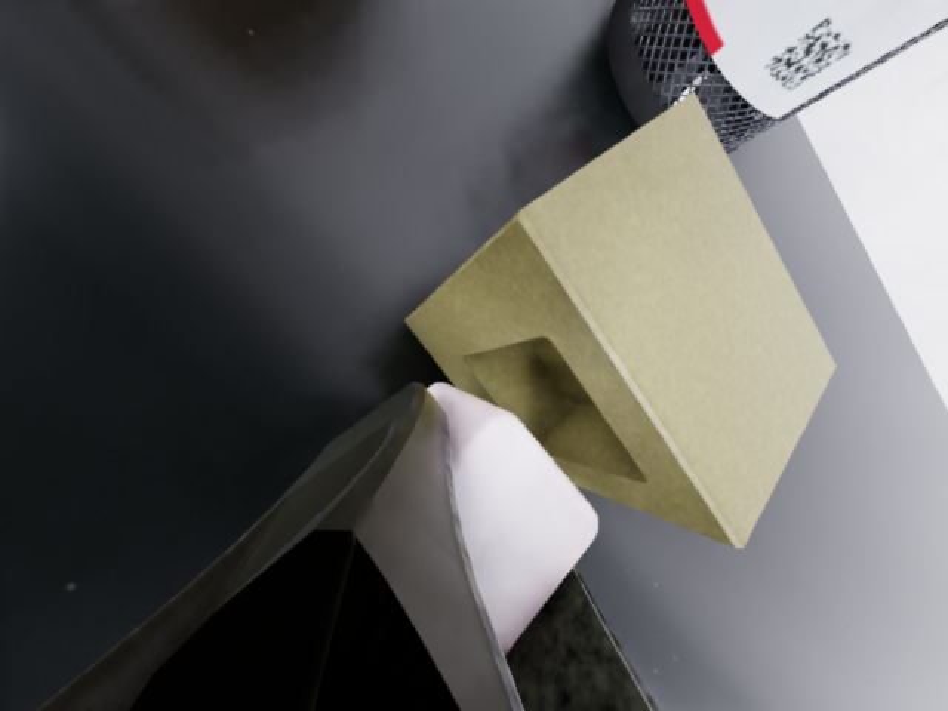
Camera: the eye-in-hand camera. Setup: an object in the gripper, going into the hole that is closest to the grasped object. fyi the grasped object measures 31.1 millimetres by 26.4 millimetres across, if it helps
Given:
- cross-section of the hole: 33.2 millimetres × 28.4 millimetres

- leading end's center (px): (510, 437)

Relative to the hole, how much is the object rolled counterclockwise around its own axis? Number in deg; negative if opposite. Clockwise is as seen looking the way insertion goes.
-6
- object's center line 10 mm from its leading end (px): (471, 479)
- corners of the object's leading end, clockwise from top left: (441, 376), (511, 406), (608, 523), (509, 453)
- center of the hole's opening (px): (537, 408)

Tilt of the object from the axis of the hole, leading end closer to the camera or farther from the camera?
closer
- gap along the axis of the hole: 7.7 mm
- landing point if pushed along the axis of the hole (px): (537, 408)

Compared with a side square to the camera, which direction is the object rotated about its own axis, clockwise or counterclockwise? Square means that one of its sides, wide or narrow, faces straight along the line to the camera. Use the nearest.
clockwise
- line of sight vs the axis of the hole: 67°
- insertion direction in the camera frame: [0.71, -0.61, 0.36]
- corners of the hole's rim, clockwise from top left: (461, 356), (547, 334), (651, 485), (531, 449)
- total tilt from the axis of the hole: 8°
